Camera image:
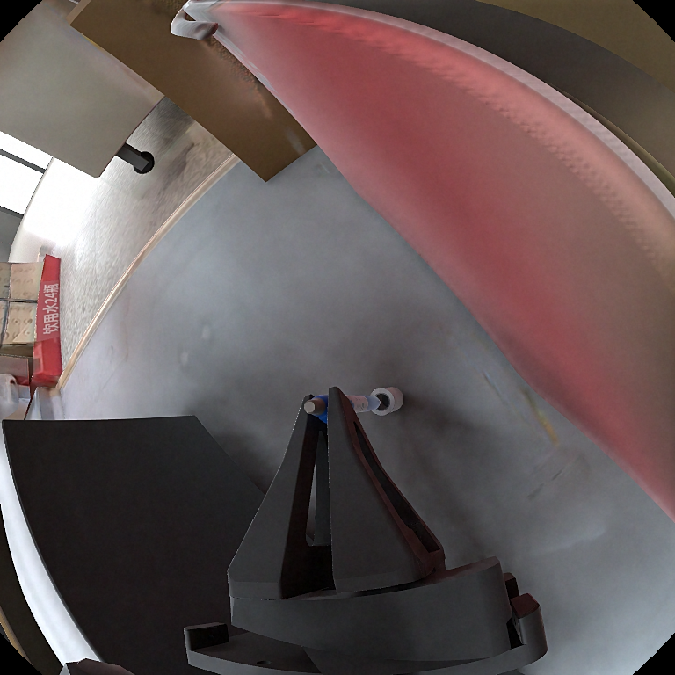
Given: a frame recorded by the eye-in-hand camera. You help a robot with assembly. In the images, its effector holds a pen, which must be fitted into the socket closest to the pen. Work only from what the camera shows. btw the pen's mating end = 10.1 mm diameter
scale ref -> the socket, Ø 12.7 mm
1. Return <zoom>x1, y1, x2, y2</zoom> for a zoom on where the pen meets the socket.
<zoom>320, 350, 420, 450</zoom>
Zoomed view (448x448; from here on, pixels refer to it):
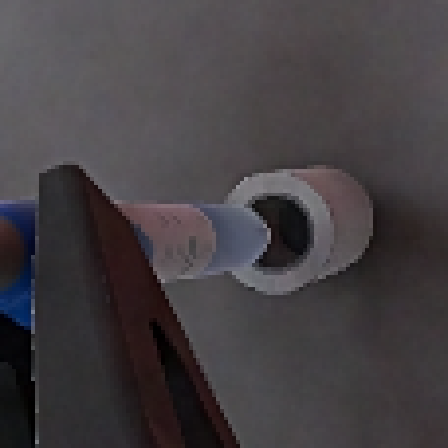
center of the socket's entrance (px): (274, 232)
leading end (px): (258, 235)
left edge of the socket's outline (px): (238, 232)
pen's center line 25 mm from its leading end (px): (231, 237)
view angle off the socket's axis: 15°
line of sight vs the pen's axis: 10°
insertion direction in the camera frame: [0.38, 0.13, 0.92]
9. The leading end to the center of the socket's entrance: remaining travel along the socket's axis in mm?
Unclear from nearly end-on: about 0 to 16 mm. A look from the side would settle it.
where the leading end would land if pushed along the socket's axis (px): (263, 234)
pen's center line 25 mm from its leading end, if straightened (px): (218, 245)
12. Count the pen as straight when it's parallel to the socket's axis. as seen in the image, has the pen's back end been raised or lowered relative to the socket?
it's been raised.
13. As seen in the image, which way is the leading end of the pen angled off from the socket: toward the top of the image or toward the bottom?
bottom
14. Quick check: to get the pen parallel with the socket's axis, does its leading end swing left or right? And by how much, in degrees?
5° right
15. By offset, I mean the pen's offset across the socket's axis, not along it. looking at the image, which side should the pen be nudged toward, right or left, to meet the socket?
right
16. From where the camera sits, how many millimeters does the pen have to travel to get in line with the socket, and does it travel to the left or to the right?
2 mm, to the right
